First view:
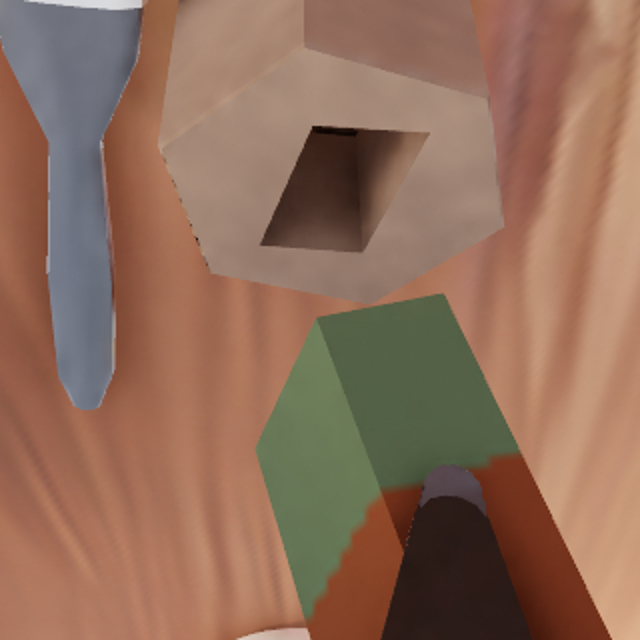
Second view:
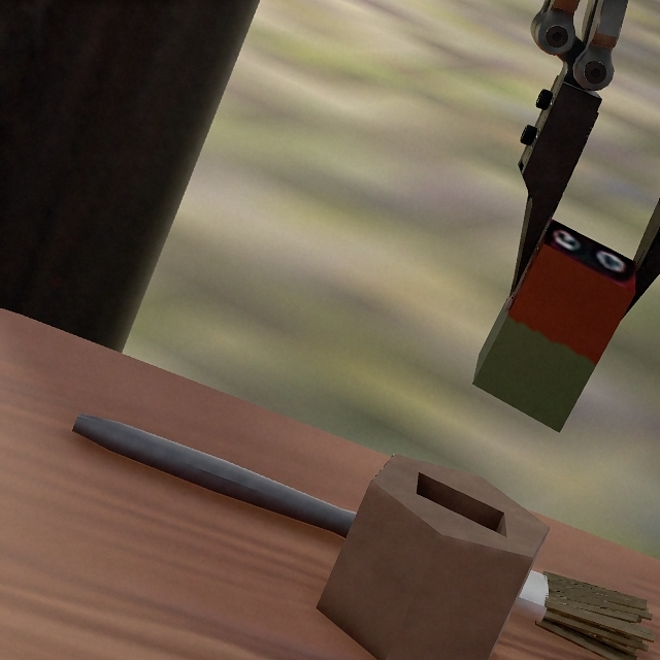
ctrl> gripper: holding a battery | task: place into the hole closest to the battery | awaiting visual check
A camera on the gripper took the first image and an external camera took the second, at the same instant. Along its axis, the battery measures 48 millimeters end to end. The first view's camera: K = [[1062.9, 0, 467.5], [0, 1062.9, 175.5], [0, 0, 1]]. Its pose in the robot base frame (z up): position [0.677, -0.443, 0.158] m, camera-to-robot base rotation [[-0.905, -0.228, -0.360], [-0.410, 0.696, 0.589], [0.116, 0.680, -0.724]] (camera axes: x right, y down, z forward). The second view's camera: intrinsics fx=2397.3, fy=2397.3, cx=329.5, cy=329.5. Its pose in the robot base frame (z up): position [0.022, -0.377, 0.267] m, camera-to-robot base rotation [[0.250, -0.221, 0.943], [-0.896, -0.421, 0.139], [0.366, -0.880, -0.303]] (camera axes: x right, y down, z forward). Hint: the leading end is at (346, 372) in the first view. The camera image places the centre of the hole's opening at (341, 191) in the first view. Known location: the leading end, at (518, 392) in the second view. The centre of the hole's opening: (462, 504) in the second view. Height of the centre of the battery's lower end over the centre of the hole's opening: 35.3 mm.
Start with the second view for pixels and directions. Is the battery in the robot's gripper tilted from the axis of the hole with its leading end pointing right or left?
left

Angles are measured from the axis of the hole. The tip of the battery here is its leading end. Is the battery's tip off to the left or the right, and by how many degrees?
The left, 3°

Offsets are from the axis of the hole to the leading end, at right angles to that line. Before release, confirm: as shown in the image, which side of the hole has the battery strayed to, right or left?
Right

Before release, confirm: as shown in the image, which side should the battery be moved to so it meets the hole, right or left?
Left

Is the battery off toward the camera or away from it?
away

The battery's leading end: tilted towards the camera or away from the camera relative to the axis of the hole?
away

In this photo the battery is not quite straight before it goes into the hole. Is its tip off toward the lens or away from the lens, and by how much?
Away from the lens, 15°
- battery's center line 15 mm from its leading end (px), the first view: (383, 472)
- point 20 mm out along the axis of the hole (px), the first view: (346, 290)
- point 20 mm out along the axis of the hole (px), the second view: (490, 440)
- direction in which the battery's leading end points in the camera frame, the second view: [-0.35, 0.77, 0.54]
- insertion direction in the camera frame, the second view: [-0.37, 0.88, 0.30]
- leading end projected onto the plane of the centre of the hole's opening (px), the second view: (468, 505)
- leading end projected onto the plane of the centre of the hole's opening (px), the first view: (338, 182)

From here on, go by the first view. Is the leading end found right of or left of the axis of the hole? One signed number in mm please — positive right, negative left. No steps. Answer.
-0.4
